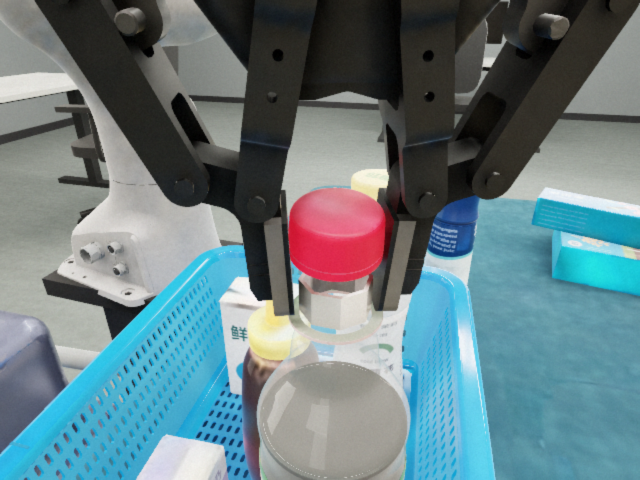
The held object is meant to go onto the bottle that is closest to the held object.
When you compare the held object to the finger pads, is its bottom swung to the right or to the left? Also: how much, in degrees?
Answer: Right, 0.1 degrees

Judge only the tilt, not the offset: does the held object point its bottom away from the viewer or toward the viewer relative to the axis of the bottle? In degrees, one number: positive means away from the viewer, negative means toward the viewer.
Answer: 10.4

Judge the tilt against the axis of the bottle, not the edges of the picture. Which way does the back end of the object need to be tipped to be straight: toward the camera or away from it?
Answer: The back end needs to be tipped away from the camera.

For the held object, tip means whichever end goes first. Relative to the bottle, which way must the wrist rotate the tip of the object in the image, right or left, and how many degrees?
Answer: Right, 1.7 degrees

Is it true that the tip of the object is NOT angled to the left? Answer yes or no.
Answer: no

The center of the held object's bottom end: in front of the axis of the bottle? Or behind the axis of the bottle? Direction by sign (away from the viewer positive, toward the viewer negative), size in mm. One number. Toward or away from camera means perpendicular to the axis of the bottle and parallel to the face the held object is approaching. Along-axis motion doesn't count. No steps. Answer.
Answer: 0
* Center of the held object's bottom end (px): [335, 250]
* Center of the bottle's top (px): [336, 277]
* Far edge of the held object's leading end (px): [336, 223]
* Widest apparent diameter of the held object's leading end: 95 px
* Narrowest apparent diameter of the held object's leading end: 59 px
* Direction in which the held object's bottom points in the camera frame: [-0.02, 0.79, 0.61]
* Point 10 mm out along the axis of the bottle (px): [336, 251]
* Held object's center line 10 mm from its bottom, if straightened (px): [335, 222]
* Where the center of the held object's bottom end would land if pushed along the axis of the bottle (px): [334, 277]
